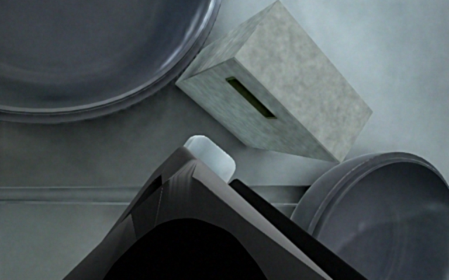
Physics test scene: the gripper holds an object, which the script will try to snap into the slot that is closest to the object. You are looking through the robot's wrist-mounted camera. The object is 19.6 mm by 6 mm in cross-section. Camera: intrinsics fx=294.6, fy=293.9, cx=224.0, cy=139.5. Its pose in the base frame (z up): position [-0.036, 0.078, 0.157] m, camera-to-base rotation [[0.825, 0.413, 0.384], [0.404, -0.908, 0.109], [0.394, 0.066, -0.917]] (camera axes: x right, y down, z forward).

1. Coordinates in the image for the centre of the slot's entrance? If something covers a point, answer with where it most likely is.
(251, 99)
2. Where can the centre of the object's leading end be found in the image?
(217, 147)
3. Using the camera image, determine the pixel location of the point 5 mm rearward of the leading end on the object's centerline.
(209, 159)
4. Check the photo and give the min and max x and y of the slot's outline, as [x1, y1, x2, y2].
[226, 78, 275, 117]
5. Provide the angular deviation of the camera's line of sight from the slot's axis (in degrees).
70°
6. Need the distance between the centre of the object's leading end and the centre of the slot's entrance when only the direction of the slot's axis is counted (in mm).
22.3 mm
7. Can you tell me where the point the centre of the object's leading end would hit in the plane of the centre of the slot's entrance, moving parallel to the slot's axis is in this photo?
(252, 99)
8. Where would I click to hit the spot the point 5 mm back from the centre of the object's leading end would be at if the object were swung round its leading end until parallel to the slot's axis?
(208, 159)
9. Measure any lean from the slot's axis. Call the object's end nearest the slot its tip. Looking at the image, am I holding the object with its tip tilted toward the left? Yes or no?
Yes
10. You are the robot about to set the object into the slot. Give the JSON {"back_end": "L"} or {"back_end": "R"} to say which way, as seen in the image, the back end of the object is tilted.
{"back_end": "R"}
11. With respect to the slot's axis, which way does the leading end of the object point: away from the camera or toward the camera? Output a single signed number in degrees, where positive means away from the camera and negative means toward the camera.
+5
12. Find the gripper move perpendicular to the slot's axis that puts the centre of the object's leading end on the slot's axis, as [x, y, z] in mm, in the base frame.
[-0.2, 0.0, -0.5]
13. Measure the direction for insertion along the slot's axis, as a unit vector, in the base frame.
[0.22, 0.98, 0.00]
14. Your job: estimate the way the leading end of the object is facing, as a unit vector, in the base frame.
[0.22, 0.97, -0.09]
